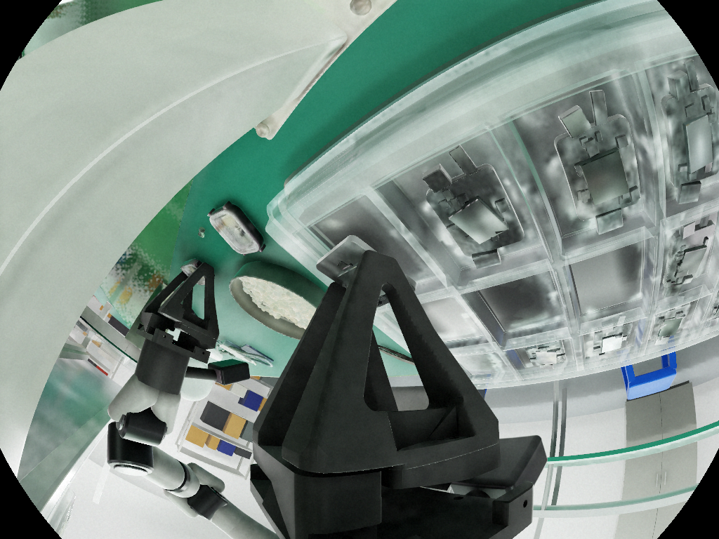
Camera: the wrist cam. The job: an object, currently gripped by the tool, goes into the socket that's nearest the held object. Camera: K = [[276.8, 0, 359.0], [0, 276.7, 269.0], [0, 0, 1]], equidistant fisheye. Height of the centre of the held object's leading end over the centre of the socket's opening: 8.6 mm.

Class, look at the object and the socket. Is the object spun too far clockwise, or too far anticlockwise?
anticlockwise

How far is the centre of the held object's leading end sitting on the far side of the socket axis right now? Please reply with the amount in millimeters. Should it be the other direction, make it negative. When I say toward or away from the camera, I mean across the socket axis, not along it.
-2.4

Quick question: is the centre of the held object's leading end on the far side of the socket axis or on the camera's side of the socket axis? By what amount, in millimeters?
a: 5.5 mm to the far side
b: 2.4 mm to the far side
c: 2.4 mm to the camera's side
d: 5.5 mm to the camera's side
c

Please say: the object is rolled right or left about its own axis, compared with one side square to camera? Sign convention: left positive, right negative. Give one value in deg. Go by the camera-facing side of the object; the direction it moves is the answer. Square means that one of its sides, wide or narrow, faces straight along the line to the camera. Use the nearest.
-28.3

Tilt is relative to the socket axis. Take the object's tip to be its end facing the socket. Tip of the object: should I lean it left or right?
Right.

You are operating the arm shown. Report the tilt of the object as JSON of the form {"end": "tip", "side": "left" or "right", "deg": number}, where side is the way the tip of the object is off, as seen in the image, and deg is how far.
{"end": "tip", "side": "left", "deg": 1.7}

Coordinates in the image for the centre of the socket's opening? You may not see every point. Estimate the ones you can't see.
[372, 262]

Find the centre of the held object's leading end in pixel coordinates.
[366, 272]

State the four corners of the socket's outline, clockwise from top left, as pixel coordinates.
[295, 233], [364, 192], [447, 291], [377, 307]

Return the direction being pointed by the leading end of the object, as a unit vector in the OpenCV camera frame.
[0.26, -0.75, 0.60]

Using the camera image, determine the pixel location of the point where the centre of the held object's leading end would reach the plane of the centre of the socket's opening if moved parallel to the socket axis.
[371, 258]

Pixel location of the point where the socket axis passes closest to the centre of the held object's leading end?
[367, 276]

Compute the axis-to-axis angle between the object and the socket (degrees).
1.8 deg
